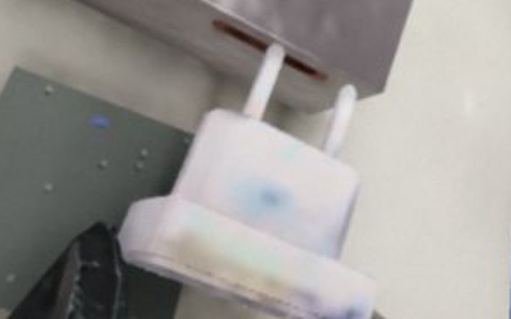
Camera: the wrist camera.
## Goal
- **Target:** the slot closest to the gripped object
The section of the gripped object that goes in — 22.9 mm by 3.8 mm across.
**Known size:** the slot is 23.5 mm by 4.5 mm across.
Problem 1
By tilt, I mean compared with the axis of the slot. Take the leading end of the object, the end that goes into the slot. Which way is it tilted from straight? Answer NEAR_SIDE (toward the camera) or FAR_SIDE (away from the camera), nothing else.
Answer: FAR_SIDE

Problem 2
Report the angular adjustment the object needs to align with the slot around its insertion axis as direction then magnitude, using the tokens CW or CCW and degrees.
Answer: CCW 4

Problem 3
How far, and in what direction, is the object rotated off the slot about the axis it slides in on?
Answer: 4 degrees clockwise

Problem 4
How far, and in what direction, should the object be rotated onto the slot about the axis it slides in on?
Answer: 4 degrees counterclockwise

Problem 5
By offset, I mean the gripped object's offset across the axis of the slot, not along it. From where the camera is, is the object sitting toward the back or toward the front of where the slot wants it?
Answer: front

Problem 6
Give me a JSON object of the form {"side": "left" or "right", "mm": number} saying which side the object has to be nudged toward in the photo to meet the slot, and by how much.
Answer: {"side": "left", "mm": 10.2}

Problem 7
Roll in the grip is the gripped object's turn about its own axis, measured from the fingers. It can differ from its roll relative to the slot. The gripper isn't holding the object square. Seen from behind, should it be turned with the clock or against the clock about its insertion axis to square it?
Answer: It should be turned against the clock.

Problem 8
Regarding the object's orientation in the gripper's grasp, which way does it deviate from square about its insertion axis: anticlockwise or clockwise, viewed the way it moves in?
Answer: Clockwise

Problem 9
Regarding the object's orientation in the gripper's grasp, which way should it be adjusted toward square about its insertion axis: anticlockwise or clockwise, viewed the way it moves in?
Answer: Anticlockwise
